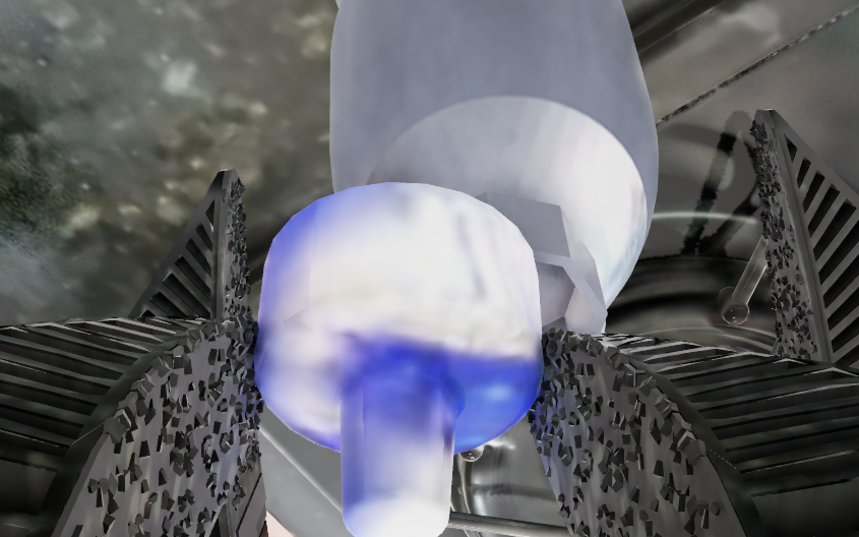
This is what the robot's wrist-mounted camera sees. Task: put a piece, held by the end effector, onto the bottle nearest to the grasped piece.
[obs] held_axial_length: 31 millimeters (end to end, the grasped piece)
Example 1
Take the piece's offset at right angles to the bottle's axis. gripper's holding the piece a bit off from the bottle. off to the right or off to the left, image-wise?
to the left
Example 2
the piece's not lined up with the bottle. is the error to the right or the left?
to the left
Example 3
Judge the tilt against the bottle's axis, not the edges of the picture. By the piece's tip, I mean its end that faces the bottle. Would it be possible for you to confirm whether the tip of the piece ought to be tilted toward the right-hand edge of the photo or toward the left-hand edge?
It ought to be tilted toward the left-hand edge.
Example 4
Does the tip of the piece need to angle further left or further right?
Further left
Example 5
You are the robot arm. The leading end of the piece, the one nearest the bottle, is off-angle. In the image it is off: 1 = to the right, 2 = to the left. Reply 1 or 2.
1
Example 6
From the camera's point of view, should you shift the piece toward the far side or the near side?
The far side
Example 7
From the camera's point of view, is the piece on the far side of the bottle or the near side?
The near side
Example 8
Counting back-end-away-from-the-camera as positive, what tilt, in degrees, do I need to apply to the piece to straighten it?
-15.6 degrees
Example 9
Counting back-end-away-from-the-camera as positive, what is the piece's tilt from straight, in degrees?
15.6 degrees
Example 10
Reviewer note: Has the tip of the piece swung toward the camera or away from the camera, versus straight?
The tip has swung 15.6° toward the camera.
